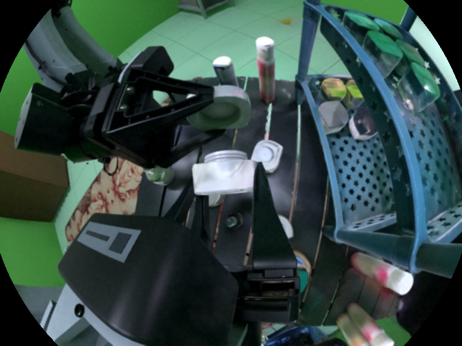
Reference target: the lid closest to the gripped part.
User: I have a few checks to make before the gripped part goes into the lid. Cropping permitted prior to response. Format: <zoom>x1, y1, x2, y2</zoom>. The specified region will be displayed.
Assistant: <zoom>140, 60, 280, 200</zoom>
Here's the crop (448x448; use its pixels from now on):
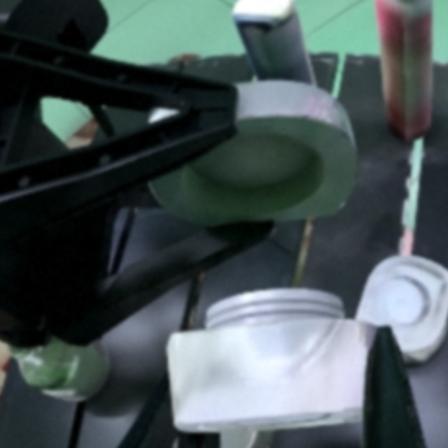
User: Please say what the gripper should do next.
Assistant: Tilt the gripped part's rear end 5° to the near side, pivoting on its leading end. Shift the gripped part 2.6 mm left and 14.1 mm to the near side. Then push it straight in.
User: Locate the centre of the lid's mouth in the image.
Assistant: (253, 178)
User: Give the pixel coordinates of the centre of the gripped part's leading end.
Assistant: (274, 310)
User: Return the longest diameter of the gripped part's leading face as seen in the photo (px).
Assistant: 136 px
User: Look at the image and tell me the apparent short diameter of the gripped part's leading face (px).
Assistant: 38 px
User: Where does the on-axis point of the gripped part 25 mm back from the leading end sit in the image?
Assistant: (282, 405)
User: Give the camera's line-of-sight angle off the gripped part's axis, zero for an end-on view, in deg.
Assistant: 74°
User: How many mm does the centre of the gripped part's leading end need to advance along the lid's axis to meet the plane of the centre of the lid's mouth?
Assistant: 32.6 mm
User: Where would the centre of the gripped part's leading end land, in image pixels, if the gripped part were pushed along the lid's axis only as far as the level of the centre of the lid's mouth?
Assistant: (265, 206)
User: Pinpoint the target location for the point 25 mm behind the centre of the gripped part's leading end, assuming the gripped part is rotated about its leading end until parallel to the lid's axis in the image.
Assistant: (282, 403)
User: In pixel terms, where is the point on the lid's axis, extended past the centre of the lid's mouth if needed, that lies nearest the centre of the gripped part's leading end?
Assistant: (262, 289)
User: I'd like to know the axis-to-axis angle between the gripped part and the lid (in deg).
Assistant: 5°
